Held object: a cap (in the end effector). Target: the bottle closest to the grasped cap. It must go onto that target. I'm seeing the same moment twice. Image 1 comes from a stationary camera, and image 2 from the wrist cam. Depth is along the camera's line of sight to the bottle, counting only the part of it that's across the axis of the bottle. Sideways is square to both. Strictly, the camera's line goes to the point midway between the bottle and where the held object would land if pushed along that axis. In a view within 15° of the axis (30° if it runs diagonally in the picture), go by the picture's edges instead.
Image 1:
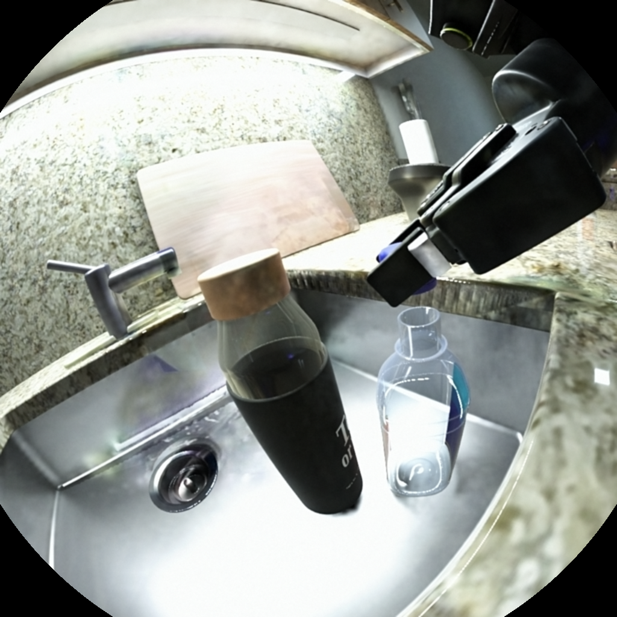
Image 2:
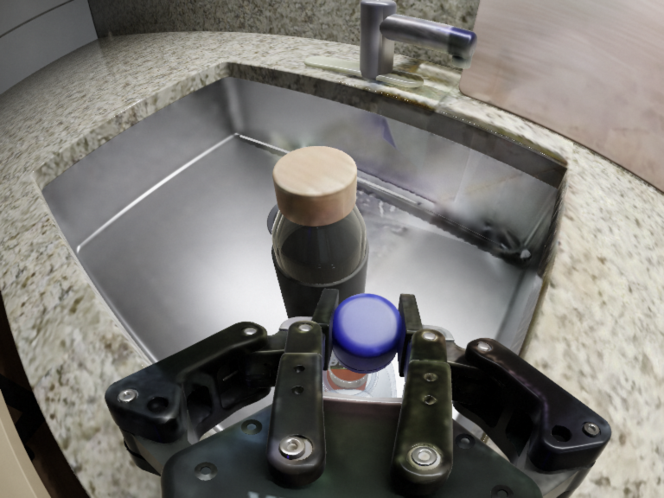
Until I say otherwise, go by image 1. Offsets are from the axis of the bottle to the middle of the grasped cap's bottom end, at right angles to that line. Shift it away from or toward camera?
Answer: Toward

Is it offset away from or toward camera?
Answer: Away

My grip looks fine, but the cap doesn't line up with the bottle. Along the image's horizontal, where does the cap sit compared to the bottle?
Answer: To the left of it.
